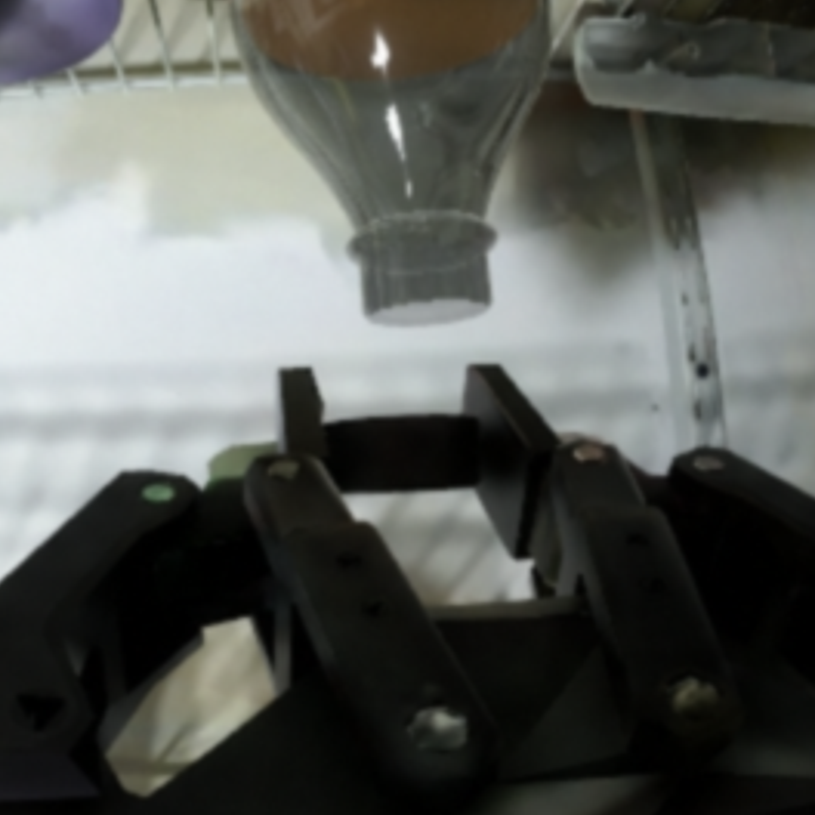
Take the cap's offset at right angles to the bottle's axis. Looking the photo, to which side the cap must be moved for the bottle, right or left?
Right
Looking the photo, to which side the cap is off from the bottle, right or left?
Left
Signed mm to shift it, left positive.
-6.7 mm
